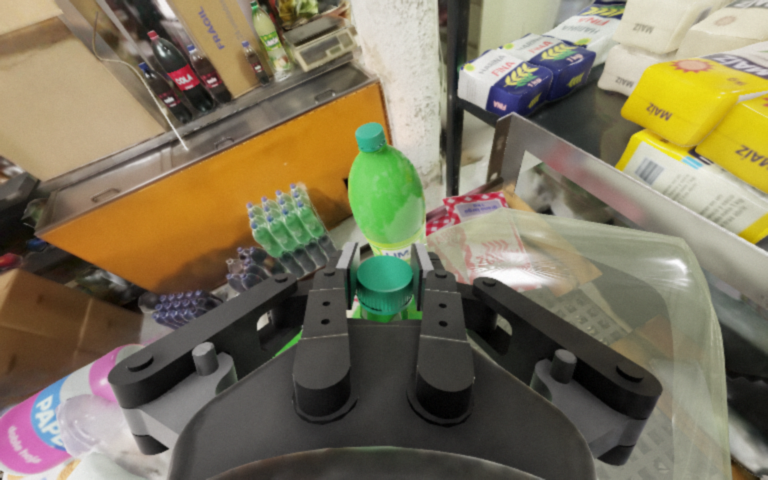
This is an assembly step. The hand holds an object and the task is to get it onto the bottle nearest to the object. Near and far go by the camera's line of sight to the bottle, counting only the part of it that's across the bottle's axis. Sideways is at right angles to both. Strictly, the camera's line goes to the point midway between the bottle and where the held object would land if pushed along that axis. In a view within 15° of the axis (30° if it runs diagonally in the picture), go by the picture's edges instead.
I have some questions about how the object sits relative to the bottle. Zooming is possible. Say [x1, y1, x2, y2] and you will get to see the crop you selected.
[300, 240, 430, 370]
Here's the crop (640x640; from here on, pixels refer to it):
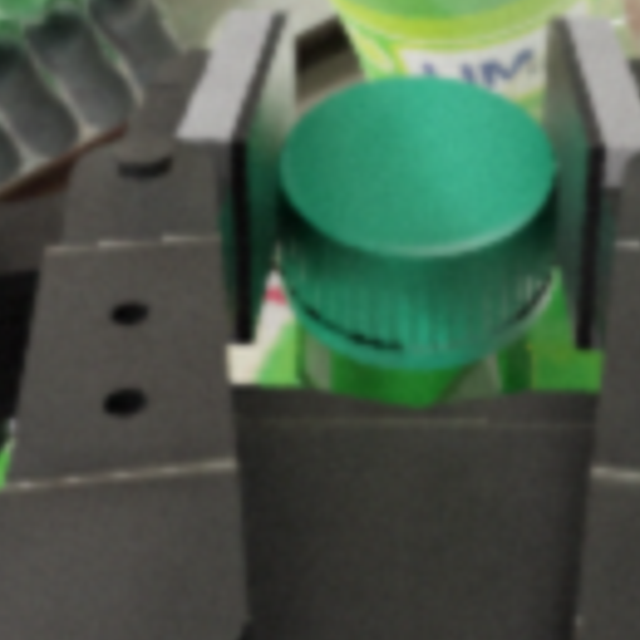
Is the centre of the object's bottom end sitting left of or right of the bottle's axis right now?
right
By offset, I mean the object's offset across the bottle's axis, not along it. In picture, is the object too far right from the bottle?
Yes
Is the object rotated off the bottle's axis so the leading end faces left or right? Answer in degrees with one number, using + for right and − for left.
-18
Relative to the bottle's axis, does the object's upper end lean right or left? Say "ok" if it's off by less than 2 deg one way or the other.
right
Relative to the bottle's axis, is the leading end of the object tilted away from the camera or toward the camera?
toward
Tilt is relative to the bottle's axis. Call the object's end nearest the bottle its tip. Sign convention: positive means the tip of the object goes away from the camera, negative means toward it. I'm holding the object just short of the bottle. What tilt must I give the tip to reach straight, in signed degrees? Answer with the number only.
13
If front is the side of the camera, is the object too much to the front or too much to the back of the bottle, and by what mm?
Too much to the front, 3 mm.
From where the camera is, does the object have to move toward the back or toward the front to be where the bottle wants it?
back
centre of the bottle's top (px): (388, 328)
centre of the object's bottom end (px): (416, 262)
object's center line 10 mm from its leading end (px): (417, 197)
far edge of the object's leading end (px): (362, 179)
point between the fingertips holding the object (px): (419, 111)
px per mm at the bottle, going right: 7.9
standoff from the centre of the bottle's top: 19 mm
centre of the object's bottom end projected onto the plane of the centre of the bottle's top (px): (445, 325)
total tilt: 23 deg
